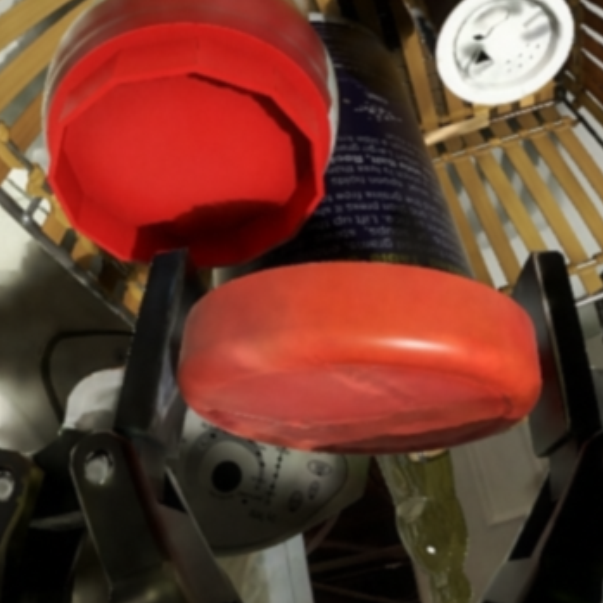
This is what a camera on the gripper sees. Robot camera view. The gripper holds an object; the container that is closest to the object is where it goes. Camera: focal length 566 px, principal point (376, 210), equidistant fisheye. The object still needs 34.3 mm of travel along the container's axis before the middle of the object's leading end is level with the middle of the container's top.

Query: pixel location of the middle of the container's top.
(185, 187)

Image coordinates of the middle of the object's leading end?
(359, 350)

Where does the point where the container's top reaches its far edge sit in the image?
(203, 271)

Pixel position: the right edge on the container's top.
(325, 176)

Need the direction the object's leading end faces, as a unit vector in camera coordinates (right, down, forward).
[0.01, -0.79, 0.61]

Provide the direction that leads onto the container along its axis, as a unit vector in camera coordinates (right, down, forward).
[-0.19, -0.74, 0.65]

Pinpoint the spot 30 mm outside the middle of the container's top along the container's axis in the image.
(181, 312)

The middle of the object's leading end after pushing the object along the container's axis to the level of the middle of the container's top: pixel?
(333, 214)

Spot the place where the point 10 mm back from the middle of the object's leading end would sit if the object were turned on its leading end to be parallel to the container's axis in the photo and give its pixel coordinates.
(369, 399)

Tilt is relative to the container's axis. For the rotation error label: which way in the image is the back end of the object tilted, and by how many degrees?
Left, 11°

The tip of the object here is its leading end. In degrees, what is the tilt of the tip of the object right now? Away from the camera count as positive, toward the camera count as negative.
-5°

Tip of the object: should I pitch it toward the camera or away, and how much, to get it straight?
Away, 5°

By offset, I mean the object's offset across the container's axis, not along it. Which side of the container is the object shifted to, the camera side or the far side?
The far side, 12.2 mm.

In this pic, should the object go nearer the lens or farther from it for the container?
Nearer

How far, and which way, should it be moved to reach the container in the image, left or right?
31.2 mm left

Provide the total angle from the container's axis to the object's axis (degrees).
12°
